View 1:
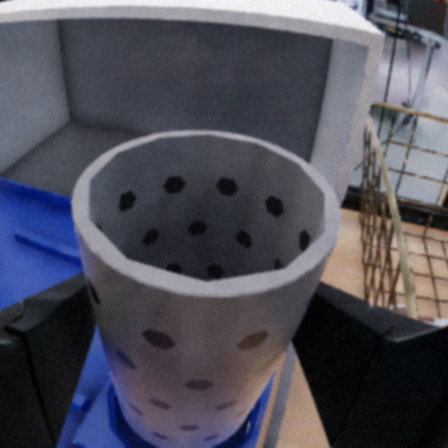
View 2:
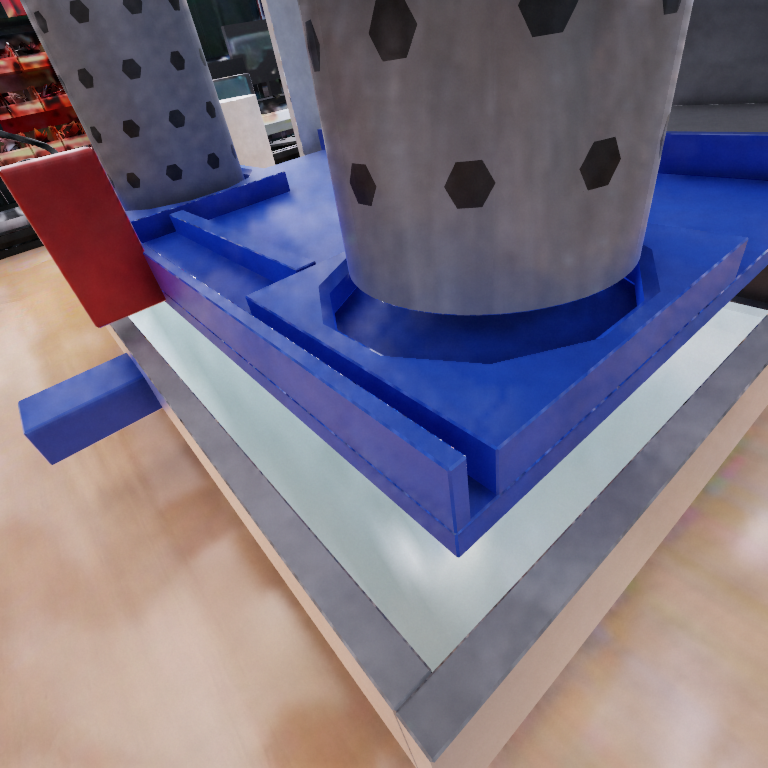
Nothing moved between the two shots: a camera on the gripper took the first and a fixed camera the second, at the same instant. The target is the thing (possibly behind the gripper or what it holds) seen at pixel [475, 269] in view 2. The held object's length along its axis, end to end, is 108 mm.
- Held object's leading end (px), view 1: (185, 390)
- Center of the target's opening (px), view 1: (184, 401)
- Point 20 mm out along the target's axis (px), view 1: (185, 385)
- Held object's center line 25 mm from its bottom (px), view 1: (188, 367)
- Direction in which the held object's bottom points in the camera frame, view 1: [0.00, 0.85, 0.53]
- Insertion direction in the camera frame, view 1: [0.02, 0.83, 0.55]
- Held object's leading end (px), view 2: (484, 249)
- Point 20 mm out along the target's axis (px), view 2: (471, 166)
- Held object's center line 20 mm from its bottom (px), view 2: (484, 144)
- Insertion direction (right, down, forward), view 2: [0.16, 0.78, 0.60]
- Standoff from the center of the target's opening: 0.26 cm
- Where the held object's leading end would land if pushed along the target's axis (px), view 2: (484, 261)
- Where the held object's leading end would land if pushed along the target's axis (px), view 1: (185, 392)
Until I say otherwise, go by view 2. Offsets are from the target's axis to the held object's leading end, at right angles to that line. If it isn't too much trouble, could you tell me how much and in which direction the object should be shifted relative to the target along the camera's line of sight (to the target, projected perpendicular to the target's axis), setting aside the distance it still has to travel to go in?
3.7 mm toward the camera
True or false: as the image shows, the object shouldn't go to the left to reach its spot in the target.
False
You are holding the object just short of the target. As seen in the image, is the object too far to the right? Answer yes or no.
Yes
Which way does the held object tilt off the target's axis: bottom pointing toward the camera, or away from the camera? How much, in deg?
1 degree toward
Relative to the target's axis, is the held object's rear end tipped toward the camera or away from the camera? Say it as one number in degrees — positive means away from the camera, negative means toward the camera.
1
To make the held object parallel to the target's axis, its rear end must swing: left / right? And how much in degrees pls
1 degree left
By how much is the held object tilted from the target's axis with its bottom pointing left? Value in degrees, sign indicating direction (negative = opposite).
1
